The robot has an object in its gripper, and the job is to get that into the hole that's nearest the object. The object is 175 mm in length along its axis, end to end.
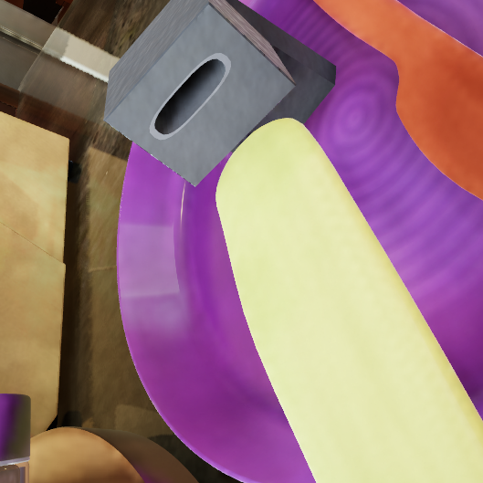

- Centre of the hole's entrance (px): (189,97)
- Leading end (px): (247,145)
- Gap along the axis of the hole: 31.5 mm
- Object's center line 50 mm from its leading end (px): (361,374)
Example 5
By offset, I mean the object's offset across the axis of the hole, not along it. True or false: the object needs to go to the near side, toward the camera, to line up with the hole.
False
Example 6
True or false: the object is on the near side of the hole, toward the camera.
True
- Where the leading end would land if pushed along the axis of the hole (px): (223,79)
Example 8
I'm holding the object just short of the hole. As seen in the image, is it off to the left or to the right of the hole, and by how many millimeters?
To the right, 8.1 mm
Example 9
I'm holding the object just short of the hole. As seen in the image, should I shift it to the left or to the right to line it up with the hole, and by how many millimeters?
To the left, 8.1 mm
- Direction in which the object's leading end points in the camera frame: [-0.23, -0.52, 0.83]
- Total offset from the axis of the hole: 8.3 mm
